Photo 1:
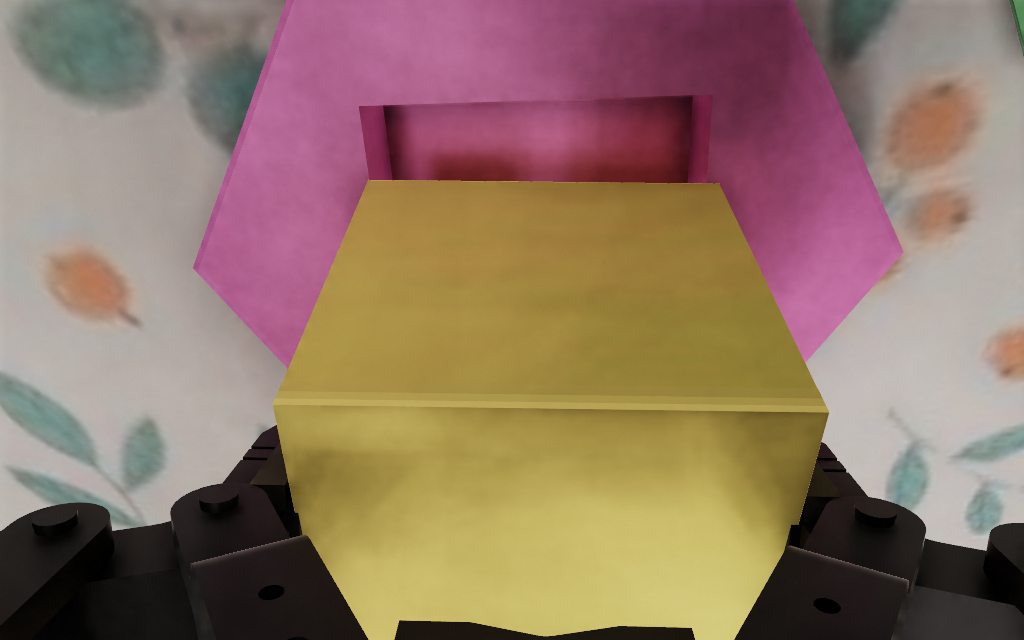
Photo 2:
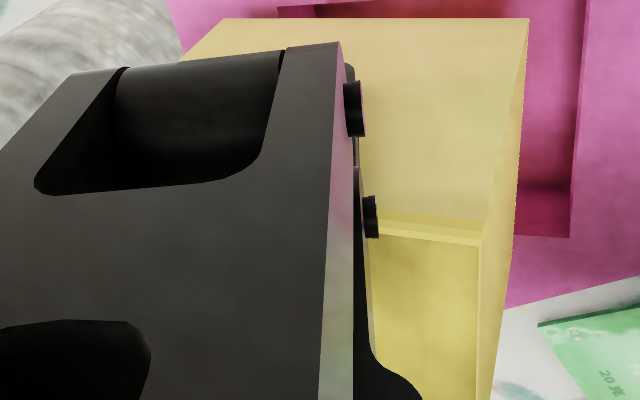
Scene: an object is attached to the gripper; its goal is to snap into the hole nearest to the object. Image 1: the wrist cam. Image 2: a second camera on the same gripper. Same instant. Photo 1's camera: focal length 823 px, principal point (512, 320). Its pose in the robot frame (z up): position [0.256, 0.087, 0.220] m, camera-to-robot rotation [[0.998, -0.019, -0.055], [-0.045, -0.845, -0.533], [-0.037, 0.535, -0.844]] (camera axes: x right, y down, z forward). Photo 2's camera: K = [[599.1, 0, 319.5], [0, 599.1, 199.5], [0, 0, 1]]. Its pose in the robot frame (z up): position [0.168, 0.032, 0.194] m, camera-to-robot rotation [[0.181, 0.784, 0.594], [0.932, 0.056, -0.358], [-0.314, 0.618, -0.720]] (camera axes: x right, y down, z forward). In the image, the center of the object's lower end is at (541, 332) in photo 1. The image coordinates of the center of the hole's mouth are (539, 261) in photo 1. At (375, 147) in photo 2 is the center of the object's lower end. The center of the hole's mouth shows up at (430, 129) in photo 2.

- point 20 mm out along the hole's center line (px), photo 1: (538, 308)
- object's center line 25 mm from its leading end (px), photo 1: (540, 404)
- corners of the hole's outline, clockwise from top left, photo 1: (358, 106), (715, 94), (690, 389), (400, 393)
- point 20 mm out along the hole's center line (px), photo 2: (415, 173)
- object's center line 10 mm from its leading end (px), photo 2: (364, 169)
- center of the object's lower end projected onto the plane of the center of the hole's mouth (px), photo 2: (383, 128)
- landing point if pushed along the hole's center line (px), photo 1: (541, 310)

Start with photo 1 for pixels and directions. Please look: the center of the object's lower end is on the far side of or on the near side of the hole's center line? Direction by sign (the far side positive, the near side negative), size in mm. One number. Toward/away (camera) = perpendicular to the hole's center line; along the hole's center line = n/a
+13

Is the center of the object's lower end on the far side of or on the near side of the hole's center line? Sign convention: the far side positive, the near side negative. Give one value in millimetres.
+13

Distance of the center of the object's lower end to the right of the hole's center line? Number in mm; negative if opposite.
+1

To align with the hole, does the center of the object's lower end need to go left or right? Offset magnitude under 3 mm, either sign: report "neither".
neither

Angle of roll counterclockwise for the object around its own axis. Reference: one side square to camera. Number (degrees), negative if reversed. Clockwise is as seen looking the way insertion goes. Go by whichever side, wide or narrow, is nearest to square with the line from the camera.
-1

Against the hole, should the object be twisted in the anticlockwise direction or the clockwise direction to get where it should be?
anticlockwise

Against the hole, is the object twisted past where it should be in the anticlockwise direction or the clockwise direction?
clockwise

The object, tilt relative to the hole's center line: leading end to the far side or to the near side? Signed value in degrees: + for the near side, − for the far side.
+1

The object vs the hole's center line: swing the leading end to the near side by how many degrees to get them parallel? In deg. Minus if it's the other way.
-1

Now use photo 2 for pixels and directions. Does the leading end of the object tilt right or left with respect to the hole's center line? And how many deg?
1° right

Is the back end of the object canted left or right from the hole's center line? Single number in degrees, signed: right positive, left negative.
-1

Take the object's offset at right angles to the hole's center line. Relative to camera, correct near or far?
Near

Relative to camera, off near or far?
Far
